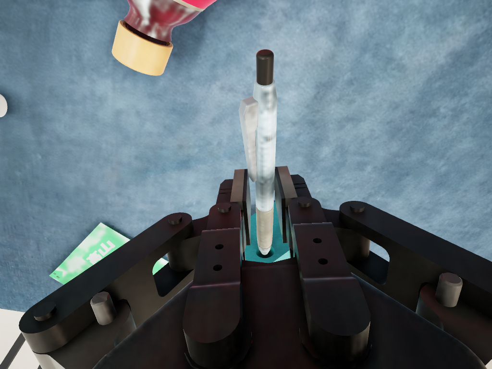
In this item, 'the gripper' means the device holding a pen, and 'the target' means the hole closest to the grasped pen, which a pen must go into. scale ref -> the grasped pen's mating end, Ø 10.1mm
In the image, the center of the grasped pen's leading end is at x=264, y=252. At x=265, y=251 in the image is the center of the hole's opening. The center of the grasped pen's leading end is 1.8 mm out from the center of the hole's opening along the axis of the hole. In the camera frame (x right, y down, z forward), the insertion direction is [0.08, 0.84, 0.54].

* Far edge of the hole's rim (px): x=264, y=244
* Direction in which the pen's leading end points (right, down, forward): [0.04, 0.65, 0.76]
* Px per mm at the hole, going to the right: 1.4
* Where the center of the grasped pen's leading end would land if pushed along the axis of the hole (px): x=264, y=254

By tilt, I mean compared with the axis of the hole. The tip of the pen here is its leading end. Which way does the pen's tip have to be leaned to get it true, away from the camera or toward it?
Toward

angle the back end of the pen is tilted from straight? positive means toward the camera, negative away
+16°

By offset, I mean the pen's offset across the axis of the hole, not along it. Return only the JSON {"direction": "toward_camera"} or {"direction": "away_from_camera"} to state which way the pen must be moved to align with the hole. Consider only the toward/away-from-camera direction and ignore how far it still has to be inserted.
{"direction": "away_from_camera"}

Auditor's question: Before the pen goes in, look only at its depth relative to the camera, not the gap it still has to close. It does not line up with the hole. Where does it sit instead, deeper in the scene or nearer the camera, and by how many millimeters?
Nearer the camera, 2.8 mm

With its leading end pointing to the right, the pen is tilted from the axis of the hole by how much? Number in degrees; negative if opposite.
-2

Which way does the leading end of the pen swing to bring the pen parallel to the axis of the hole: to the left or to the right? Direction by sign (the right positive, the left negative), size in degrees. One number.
2
